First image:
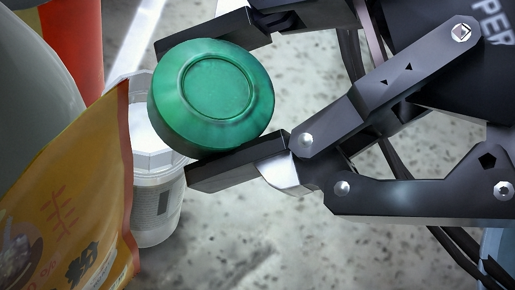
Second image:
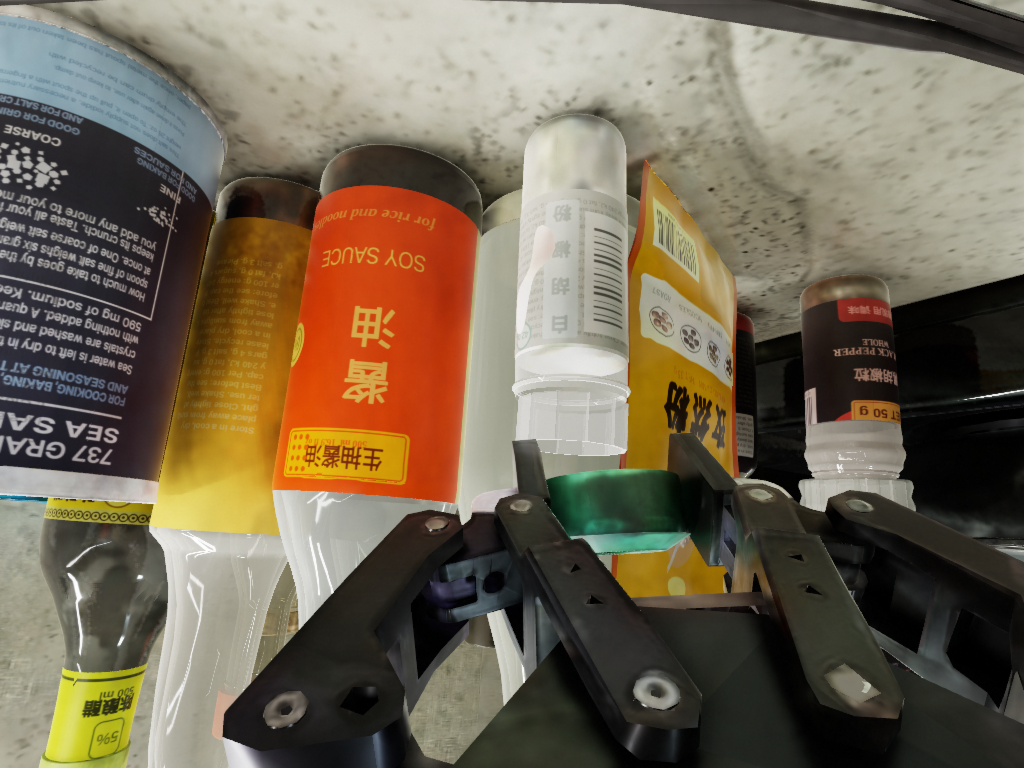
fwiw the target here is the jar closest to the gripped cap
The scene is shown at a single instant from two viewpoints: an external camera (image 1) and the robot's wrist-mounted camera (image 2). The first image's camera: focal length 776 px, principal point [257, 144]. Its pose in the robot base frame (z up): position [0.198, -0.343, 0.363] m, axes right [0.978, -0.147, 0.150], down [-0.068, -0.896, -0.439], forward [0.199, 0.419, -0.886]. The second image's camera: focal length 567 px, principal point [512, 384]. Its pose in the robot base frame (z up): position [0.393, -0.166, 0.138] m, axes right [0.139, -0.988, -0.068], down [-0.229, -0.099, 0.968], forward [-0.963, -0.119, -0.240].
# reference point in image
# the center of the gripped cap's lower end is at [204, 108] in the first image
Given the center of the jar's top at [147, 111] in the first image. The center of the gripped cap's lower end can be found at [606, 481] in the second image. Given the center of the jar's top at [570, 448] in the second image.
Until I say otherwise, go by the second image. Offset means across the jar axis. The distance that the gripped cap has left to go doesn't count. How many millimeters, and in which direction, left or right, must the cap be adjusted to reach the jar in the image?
11 mm, left

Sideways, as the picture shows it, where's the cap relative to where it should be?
Too far right
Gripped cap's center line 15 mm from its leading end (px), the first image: [213, 90]
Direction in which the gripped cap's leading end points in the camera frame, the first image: [-0.26, 0.36, 0.90]
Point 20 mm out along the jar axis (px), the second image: [567, 512]
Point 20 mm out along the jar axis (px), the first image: [148, 83]
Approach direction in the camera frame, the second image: [0.07, -0.97, 0.24]
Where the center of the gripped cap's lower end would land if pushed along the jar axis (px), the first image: [201, 123]

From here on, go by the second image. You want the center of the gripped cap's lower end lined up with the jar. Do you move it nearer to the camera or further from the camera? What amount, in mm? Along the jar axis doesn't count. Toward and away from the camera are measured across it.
Further, 17 mm
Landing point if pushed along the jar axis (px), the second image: [607, 442]

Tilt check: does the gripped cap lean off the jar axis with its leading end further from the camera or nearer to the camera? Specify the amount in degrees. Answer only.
Further, 4°

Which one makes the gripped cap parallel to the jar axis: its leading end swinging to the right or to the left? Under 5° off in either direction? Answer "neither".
Right

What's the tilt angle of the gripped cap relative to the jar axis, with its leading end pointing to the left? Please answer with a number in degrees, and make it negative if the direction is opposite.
7
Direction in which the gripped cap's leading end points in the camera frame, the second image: [-0.04, -0.95, 0.32]
